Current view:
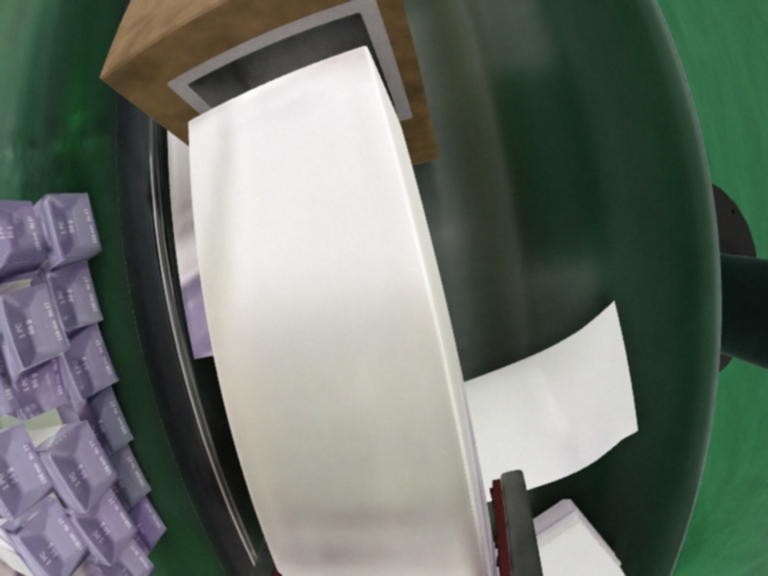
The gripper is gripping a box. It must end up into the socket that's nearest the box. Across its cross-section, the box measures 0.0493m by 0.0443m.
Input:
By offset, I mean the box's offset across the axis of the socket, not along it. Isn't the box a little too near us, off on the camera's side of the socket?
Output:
Yes
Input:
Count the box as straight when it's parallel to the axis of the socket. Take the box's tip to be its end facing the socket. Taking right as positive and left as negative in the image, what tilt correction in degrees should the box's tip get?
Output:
3.5°
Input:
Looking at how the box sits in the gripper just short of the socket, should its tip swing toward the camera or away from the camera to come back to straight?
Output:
Its tip should swing 7.0° away from the camera.
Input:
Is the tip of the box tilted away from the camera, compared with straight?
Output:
No
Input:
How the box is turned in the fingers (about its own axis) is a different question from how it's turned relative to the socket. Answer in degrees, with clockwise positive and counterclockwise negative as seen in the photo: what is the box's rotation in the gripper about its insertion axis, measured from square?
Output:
+1.9°
